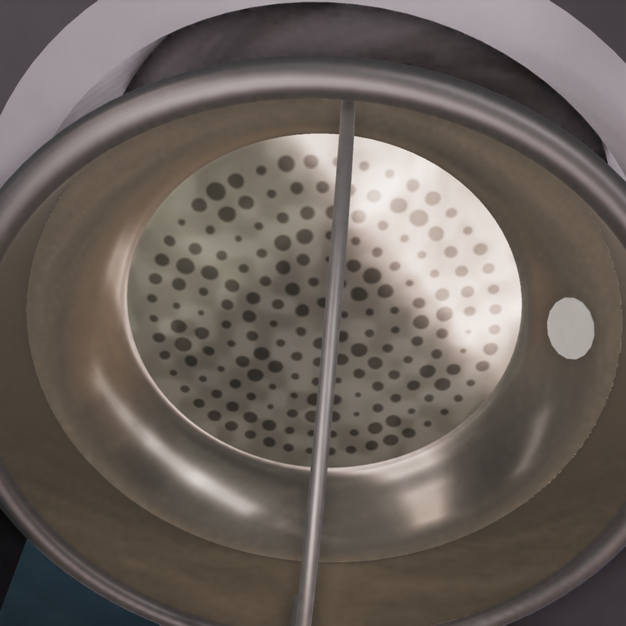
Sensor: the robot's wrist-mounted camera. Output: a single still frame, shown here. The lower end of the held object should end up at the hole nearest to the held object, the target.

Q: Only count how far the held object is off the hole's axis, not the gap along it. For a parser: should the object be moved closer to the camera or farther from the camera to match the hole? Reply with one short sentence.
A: It should be moved farther from the camera.

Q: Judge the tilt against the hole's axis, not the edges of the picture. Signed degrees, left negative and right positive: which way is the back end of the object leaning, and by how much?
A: +6°
